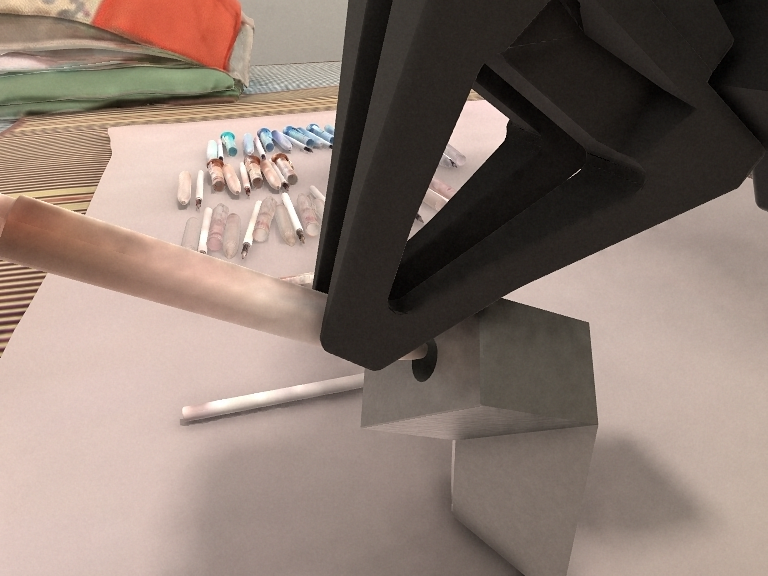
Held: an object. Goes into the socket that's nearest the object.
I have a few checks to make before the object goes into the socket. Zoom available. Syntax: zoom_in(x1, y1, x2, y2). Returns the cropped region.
zoom_in(280, 290, 480, 490)
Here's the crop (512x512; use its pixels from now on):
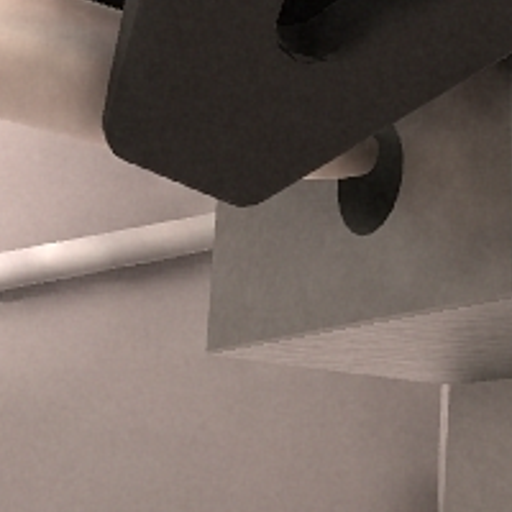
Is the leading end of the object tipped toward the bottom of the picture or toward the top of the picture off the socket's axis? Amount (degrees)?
4.0° down
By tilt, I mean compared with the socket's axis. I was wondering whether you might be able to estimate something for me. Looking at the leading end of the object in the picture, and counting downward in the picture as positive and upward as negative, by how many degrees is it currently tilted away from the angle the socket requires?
+4.0°
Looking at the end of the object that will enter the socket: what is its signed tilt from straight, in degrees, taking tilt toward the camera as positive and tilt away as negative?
-1.7°
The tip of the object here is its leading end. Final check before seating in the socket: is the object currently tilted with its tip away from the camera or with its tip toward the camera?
It is tilted with its tip 1.7° away from the camera.
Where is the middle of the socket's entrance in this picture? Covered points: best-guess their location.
(369, 175)
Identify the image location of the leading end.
(367, 155)
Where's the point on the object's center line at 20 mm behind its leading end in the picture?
(171, 97)
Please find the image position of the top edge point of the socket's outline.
(380, 116)
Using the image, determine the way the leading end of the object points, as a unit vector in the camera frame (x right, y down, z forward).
[0.84, 0.30, 0.45]
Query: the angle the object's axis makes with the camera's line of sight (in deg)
57.1
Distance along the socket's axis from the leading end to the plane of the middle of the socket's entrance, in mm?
0.9 mm
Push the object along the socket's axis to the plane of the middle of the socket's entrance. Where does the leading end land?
(375, 157)
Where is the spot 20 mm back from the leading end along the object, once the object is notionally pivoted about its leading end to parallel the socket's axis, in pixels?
(164, 113)
